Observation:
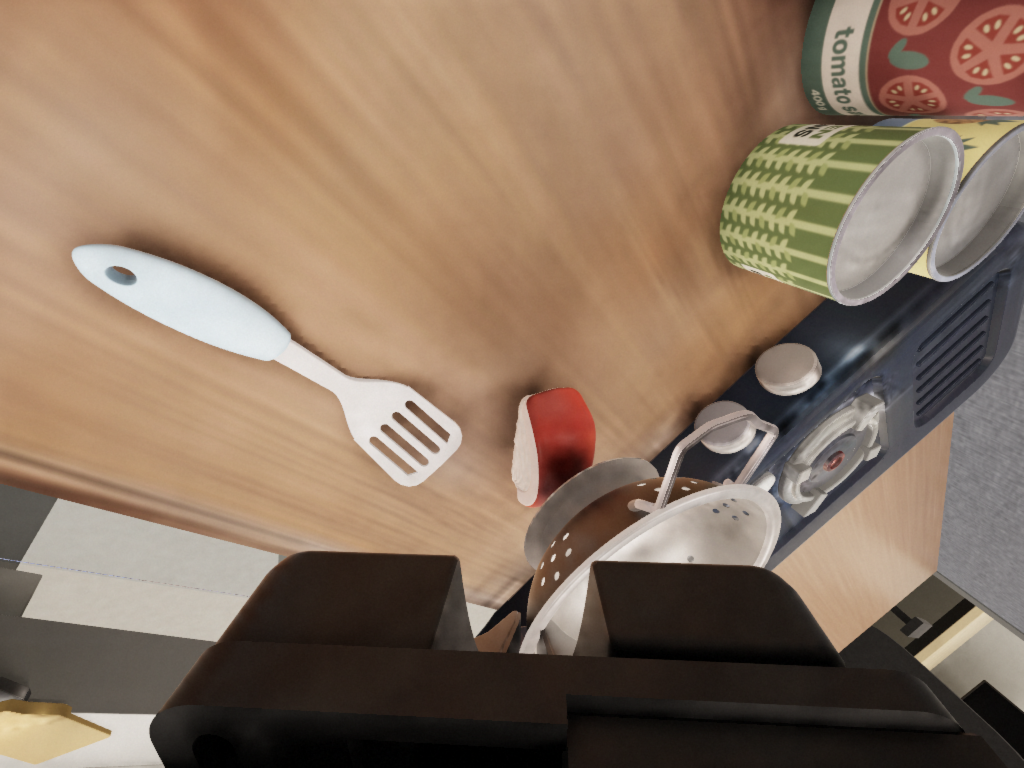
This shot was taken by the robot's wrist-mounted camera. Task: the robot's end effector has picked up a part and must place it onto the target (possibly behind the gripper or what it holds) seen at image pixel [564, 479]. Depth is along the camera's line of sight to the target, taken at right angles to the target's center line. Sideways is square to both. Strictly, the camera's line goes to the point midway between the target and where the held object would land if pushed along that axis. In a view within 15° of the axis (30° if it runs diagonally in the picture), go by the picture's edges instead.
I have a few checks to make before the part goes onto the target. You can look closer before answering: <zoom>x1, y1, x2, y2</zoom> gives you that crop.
<zoom>470, 410, 700, 640</zoom>
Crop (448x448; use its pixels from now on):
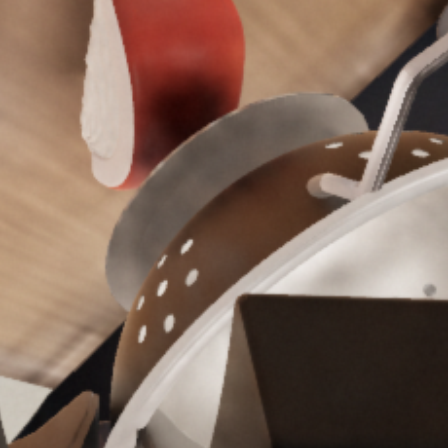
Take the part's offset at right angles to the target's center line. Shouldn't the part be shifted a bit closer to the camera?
Yes
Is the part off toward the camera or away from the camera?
away from the camera
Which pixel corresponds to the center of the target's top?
[184, 134]
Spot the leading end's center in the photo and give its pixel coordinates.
[242, 210]
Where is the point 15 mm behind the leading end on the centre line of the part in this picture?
[286, 270]
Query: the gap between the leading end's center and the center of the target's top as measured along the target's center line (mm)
20 mm
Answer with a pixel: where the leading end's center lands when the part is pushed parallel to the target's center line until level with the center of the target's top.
[192, 143]
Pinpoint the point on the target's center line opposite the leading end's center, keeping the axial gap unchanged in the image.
[233, 202]
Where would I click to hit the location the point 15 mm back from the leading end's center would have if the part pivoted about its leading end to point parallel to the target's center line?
[286, 270]
